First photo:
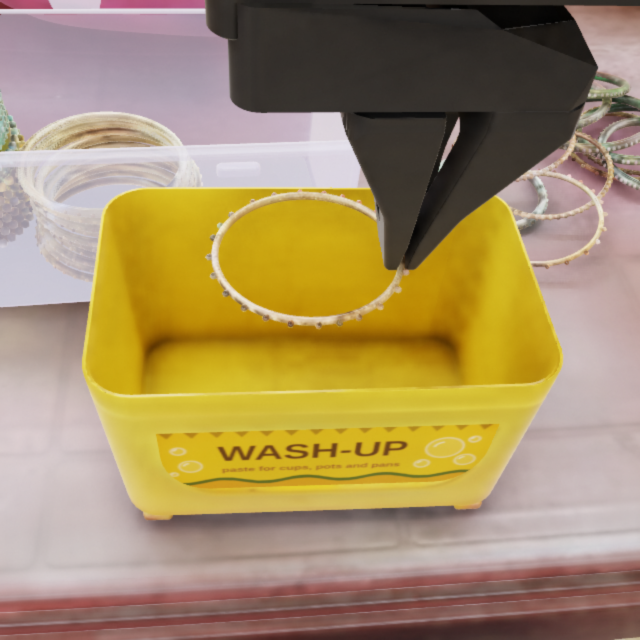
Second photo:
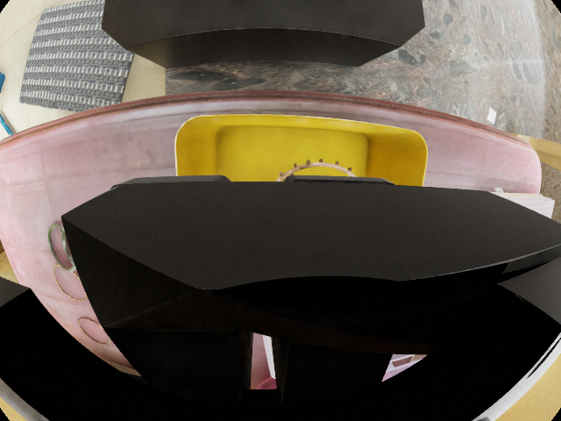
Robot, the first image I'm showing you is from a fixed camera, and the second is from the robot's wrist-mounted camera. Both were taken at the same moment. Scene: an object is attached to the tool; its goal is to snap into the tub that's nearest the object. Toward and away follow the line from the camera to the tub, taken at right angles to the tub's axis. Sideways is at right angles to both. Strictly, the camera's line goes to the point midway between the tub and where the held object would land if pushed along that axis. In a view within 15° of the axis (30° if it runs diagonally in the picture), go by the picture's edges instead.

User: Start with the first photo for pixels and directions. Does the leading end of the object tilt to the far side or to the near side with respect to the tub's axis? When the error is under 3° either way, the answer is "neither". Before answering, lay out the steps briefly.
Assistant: Leading end at [308, 257]
10 mm back along its center line: [309, 230]
If it were straight, that would be at [309, 230]
The difference has a component of 0.4 px to the far side
At about 2.39 px/mm, that's 0.4 / 2.39 = 0.2 mm
Its back end leans asin(0.2 / 10) = 1° that way, so its leading end points to the near side
Answer: neither

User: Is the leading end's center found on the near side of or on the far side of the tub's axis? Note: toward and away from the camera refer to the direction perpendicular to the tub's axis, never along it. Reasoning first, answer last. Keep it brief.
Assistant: The first photo: leading end at [308, 257], tub at [318, 279]
The second photo: leading end at [316, 219], tub at [310, 205]
Let g be the gap along the axis, d the offset away from the first photo's camera, and s the offset to the right in the first photo
s ≈ -3.3 mm
In the first photo it looks 6.2 mm out along the axis: 0.71 g + 0.7 d + 0.01 s = 6.2
In the second photo it looks -0.6 mm across the axis (right is positive): -0.62 d - 0.79 s = -0.6
Solving: g = 3.7 mm, d = 5.2 mm
Answer: far side

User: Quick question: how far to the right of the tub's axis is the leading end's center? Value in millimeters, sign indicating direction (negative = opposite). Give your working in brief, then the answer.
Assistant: Leading end at [308, 257], tub at [318, 279]
Gap along the axis ≈ 3.6 mm
Pushed straight in, it lands at [307, 266]
Its miss has a component of 11.6 px left
Scale that way ≈ 3.48 px/mm
Offset = 11.6 / 3.48 = 3.3 mm
Answer: -3.3
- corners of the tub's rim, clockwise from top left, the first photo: [110, 191], [500, 189], [568, 385], [79, 398]
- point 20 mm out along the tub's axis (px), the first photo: [322, 226]
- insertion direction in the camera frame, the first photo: [-0.05, 0.68, 0.74]
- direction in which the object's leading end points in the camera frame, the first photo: [-0.05, 0.69, 0.72]
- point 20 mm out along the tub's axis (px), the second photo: [319, 222]
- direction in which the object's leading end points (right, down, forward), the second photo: [-0.07, -0.38, 0.92]
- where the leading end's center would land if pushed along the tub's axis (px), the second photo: [314, 216]
